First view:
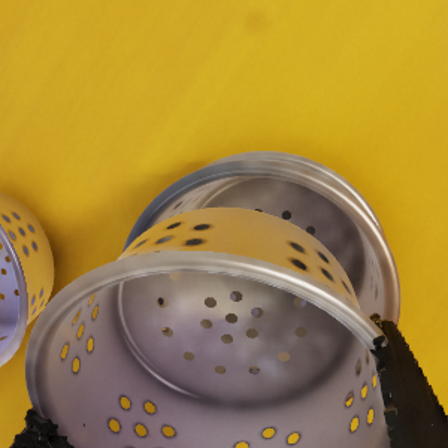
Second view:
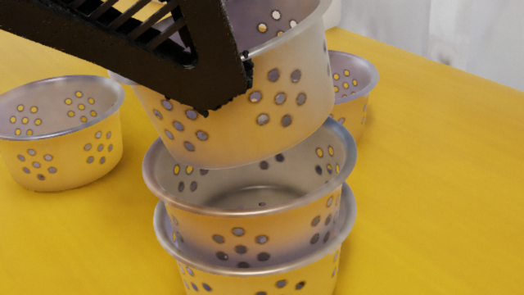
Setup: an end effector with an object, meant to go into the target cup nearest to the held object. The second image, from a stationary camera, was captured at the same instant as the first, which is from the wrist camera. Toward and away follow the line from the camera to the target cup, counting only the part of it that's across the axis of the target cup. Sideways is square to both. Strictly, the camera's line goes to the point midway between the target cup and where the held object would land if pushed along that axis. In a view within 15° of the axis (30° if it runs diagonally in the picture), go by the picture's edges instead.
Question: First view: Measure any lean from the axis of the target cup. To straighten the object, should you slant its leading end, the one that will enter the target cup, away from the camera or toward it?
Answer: away
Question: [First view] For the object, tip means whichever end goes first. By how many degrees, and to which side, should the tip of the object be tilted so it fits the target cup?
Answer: 8° to the right
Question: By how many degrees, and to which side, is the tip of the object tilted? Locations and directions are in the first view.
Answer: 8° to the left
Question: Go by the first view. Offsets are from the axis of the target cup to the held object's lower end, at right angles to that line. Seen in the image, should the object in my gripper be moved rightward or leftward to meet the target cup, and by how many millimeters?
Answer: Rightward, 4.0 mm
